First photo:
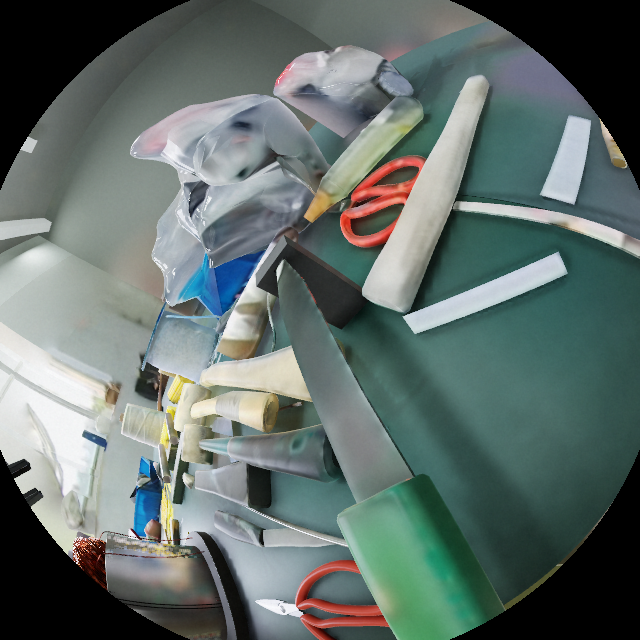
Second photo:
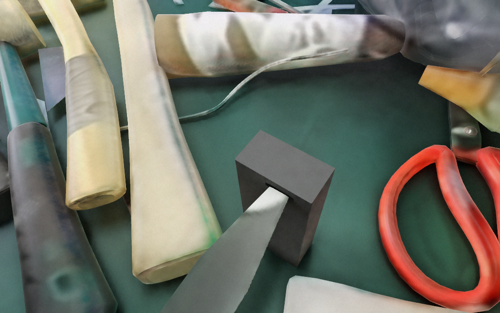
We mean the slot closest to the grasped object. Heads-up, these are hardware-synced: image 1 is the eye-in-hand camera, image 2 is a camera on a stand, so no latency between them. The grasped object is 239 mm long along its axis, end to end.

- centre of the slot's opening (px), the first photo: (280, 264)
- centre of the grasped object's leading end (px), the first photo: (280, 264)
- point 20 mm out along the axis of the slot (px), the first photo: (285, 281)
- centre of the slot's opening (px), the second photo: (279, 191)
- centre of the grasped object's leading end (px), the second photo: (279, 192)
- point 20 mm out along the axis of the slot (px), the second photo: (246, 235)
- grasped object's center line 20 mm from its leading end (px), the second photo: (249, 238)
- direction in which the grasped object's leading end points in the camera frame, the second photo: [0.53, -0.74, 0.42]
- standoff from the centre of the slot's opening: 0.01 cm
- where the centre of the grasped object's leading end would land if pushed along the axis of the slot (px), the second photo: (279, 191)
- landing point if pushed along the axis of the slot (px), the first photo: (280, 264)
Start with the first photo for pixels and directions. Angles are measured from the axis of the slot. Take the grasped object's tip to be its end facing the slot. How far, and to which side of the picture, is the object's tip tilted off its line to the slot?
5° to the left
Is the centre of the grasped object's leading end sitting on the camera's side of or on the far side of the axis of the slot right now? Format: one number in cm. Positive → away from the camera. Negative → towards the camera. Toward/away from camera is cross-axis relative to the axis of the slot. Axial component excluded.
0.00
